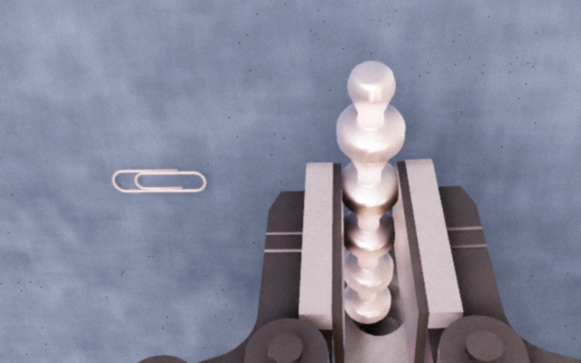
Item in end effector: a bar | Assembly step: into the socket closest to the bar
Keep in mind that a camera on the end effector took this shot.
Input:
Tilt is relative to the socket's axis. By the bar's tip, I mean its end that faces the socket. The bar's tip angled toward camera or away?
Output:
toward
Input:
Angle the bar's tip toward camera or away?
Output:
away
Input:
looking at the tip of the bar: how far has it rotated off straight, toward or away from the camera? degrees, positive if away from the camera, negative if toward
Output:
-8.2°
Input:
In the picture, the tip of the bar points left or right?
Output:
left
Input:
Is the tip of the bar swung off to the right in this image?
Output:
No.
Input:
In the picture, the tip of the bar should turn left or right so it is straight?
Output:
right
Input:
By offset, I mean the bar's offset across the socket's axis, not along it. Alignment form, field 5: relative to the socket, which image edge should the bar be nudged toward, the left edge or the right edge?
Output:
Right edge
